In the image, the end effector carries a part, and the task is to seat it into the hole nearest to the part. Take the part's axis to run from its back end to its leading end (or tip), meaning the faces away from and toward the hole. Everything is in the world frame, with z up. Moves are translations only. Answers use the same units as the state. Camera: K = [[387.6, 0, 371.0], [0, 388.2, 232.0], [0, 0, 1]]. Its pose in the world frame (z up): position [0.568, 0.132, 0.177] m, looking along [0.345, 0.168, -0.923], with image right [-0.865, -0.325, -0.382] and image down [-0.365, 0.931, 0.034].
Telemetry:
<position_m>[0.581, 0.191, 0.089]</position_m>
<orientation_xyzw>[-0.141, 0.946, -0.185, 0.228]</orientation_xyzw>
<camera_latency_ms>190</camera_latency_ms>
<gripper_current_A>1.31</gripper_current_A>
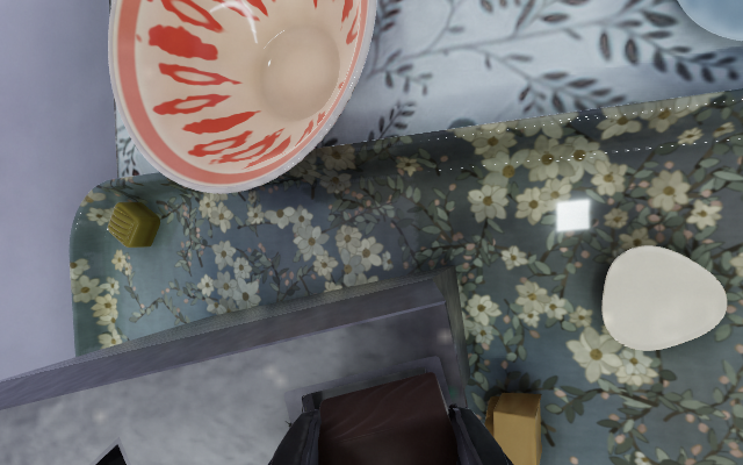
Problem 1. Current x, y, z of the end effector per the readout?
[0.581, 0.191, 0.089]
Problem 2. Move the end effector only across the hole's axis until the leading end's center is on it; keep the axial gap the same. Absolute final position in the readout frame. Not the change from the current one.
[0.583, 0.195, 0.090]
